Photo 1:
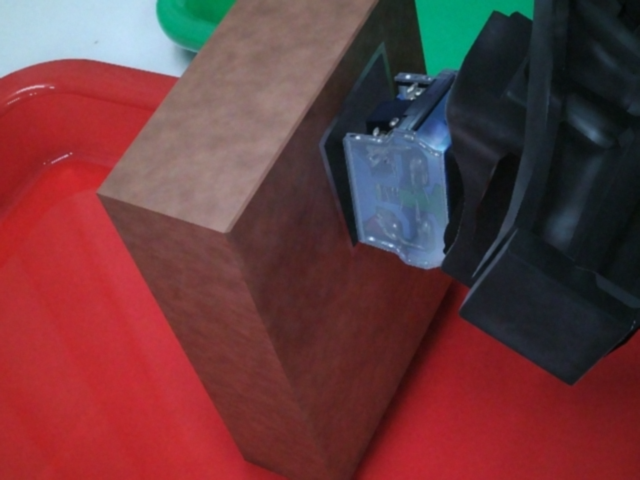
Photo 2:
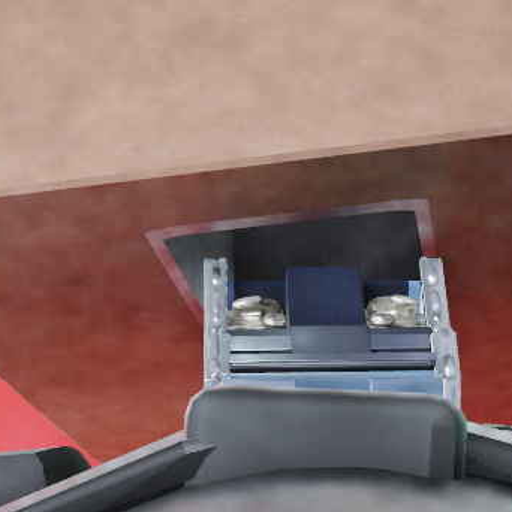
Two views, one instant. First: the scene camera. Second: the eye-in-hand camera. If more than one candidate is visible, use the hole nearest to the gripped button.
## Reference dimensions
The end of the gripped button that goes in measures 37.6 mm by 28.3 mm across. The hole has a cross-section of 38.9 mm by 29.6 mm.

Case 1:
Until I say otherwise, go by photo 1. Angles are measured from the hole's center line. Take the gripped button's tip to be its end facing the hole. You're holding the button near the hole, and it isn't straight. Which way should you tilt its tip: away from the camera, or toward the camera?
toward
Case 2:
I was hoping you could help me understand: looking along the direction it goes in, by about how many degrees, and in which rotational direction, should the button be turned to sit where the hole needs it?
13° counterclockwise
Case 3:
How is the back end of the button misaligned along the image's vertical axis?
Tilted up
